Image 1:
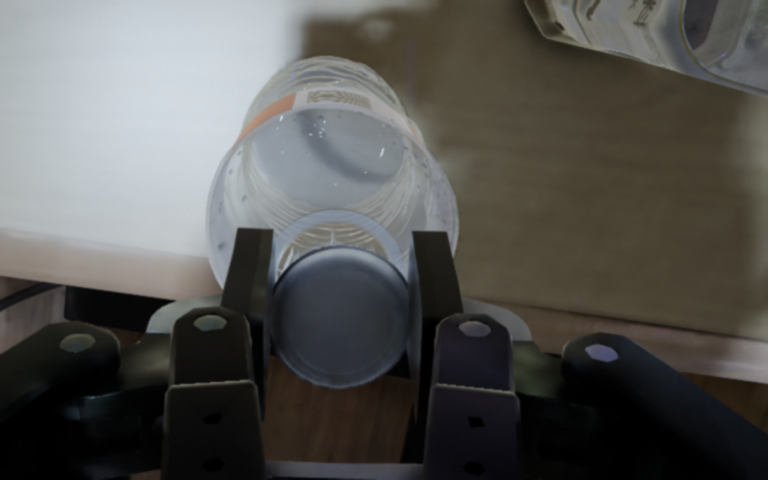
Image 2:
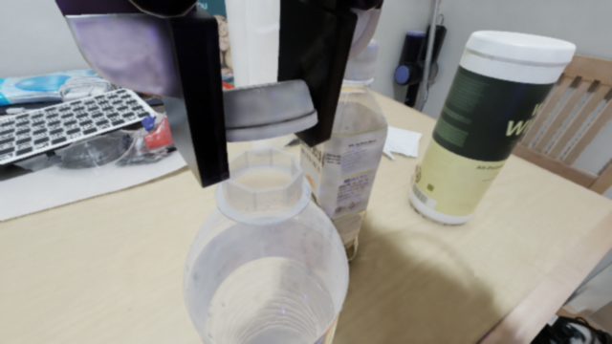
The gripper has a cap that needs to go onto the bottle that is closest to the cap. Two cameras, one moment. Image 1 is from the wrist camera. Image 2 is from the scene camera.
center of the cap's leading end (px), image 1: (341, 314)
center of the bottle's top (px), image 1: (333, 294)
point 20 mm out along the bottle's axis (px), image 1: (334, 330)
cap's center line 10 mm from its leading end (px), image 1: (342, 319)
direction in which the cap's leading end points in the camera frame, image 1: [-0.06, 0.01, 1.00]
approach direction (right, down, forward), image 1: [-0.07, -0.29, 0.96]
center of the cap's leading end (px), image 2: (266, 130)
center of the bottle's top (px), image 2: (263, 166)
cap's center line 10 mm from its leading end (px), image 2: (259, 92)
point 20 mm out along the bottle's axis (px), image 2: (260, 102)
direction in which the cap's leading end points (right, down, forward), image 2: [0.14, 0.91, 0.39]
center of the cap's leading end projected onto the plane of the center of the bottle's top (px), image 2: (268, 165)
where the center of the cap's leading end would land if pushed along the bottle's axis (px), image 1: (340, 294)

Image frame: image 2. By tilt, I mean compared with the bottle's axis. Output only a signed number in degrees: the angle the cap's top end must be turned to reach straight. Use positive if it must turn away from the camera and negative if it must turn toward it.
-15

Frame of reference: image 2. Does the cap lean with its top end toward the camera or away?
away

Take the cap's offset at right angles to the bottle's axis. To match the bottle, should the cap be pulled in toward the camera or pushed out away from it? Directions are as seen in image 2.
Pulled in

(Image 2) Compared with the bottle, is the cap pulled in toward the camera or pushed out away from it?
Pushed out

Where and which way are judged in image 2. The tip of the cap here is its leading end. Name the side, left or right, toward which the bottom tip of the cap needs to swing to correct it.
left

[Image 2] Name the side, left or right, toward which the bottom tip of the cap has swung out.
right
